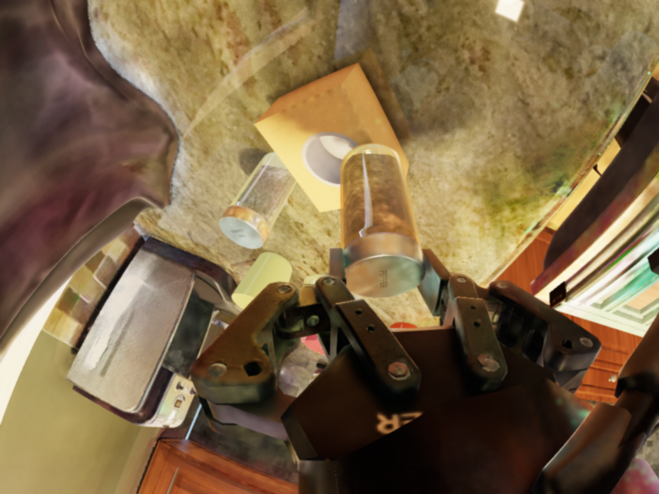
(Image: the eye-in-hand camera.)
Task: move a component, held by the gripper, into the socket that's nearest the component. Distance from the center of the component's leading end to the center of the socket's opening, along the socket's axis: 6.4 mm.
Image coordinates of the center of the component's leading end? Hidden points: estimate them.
(371, 166)

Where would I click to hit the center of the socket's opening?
(334, 161)

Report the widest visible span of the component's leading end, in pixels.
60 px

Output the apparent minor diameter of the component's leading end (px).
47 px

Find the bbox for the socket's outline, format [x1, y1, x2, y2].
[305, 135, 364, 184]

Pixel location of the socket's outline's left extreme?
(306, 149)

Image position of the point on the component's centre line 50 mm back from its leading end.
(377, 219)

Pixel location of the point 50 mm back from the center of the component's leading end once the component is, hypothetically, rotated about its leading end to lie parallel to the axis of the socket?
(353, 217)

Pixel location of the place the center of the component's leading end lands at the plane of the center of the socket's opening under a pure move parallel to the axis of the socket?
(373, 161)

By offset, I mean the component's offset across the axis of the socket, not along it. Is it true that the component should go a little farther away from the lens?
Yes

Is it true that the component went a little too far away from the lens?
No

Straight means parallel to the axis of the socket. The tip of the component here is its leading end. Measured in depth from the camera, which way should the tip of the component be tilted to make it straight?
Toward the camera

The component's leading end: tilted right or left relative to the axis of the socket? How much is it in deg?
left, 16 deg

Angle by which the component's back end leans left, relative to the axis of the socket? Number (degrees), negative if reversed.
-16

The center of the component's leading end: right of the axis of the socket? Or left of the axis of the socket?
right
